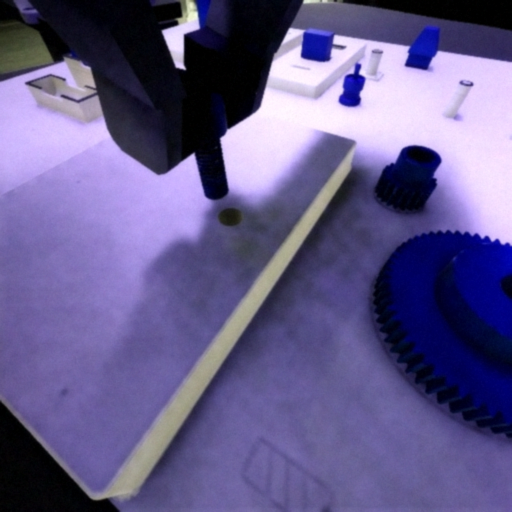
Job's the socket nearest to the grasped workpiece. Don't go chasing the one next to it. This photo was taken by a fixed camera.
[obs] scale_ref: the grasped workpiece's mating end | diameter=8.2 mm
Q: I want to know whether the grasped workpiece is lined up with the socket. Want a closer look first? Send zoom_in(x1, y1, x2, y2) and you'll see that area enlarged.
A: zoom_in(150, 120, 280, 250)
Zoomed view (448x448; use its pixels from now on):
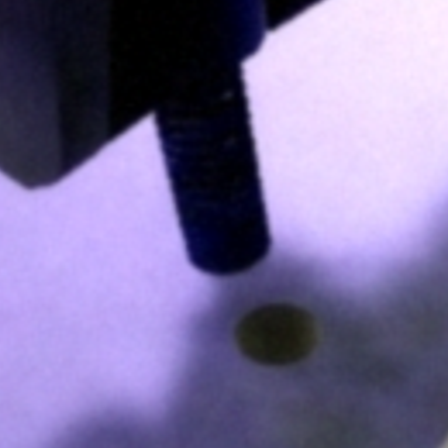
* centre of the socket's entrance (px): (277,332)
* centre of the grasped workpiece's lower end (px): (230,251)
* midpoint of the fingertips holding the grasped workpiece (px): (151,43)
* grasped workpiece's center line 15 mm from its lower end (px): (200,104)
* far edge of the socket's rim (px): (273,303)
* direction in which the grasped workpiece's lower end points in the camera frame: [0.06, 0.65, 0.76]
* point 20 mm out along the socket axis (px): (260,164)
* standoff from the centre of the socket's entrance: 9.2 mm
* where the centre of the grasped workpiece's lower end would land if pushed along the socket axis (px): (240,321)
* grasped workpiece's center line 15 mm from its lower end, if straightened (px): (209,108)

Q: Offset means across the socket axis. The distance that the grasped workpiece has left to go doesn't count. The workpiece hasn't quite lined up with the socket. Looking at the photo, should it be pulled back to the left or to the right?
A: It should be pulled back to the right.

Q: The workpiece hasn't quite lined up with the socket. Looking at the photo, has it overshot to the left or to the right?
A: It has overshot to the left.

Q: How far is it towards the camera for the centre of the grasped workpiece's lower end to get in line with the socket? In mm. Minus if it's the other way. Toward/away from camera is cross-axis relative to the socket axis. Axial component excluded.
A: +2.4

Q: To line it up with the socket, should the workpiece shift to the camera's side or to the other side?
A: the camera's side
